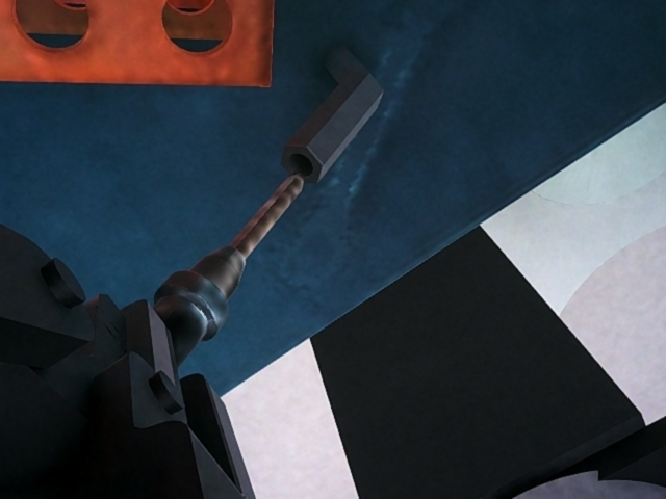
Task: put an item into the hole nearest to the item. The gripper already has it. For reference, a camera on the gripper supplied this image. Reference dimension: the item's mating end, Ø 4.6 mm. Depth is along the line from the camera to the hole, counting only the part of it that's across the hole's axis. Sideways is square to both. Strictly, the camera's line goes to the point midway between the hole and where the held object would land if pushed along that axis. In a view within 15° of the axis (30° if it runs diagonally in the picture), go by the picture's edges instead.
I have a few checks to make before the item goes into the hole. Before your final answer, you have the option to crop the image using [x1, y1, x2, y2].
[210, 110, 360, 260]
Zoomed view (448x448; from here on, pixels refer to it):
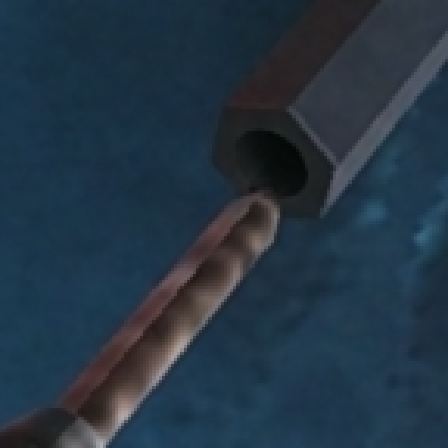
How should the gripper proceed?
Tilt the item's back end 6.0° away from the camera, pivoting on its leading end. Shift the item 1.8 mm left. Then push it straight in.
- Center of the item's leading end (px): [269, 199]
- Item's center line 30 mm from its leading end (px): [93, 408]
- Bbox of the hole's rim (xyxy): [234, 128, 307, 198]
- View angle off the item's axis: 40.4°
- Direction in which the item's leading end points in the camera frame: [0.39, -0.57, 0.73]
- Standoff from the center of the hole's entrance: 3.5 mm
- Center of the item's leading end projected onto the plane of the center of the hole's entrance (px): [289, 175]
